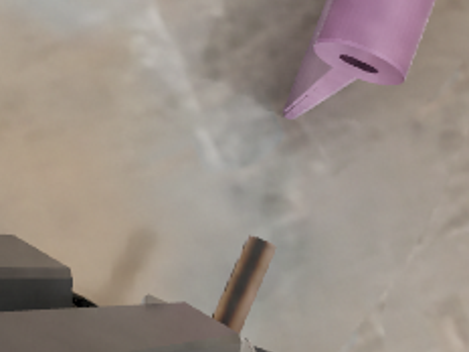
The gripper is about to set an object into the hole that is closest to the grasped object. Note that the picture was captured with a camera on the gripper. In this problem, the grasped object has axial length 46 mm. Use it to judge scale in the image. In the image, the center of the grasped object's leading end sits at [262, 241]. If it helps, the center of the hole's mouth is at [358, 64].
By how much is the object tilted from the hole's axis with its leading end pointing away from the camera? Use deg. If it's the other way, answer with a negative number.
13
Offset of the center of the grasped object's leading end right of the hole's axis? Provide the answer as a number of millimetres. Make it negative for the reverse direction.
-4
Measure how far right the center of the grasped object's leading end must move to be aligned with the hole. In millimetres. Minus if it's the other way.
4
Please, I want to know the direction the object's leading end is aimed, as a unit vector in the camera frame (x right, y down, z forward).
[0.36, -0.86, 0.36]
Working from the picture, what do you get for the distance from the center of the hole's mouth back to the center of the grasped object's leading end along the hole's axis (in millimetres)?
30
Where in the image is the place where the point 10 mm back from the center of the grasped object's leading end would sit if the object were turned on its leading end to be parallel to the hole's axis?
[236, 306]
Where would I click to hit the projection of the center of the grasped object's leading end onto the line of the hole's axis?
[286, 252]
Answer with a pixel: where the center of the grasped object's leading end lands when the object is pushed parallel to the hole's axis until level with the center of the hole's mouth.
[336, 51]
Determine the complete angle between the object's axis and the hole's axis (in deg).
13
